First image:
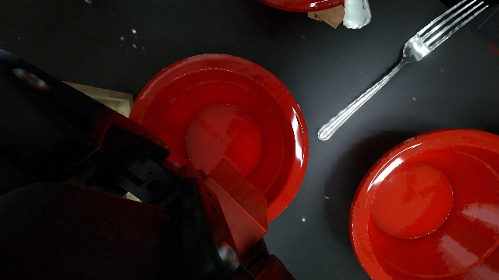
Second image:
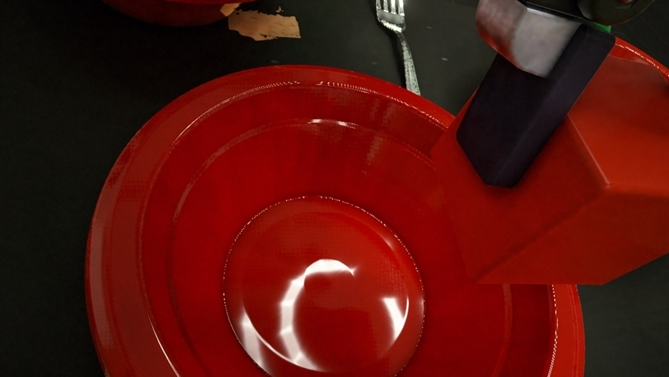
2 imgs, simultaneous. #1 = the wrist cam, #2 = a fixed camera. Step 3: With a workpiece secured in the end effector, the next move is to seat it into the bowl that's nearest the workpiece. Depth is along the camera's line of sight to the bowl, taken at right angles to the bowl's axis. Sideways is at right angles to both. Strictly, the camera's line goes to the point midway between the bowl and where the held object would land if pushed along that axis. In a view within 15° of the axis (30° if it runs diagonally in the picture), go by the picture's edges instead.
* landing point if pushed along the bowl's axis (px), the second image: [459, 259]
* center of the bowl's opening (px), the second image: [369, 229]
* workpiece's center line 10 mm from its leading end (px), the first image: [223, 202]
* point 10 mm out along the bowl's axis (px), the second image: [380, 214]
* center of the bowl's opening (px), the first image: [213, 150]

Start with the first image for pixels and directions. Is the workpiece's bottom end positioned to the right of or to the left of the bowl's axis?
right

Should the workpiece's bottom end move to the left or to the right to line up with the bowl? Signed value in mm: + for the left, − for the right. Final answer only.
16.5
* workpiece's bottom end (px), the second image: [511, 216]
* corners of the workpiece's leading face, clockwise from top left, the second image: [427, 151], [543, 164], [602, 286], [468, 285]
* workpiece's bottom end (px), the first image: [225, 196]
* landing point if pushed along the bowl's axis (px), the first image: [231, 183]
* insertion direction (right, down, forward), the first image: [0.06, -0.12, 0.99]
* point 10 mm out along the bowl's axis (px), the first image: [211, 152]
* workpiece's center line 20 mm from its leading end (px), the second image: [557, 178]
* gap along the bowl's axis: 31.0 mm

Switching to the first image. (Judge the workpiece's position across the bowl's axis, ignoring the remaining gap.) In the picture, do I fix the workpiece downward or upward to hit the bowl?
Fix it upward in the picture.

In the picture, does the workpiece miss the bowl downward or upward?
It misses downward in the picture.

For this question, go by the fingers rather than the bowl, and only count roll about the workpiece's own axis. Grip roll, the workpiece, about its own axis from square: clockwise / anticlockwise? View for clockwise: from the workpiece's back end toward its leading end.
anticlockwise

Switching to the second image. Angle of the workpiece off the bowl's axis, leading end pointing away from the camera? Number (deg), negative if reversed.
0
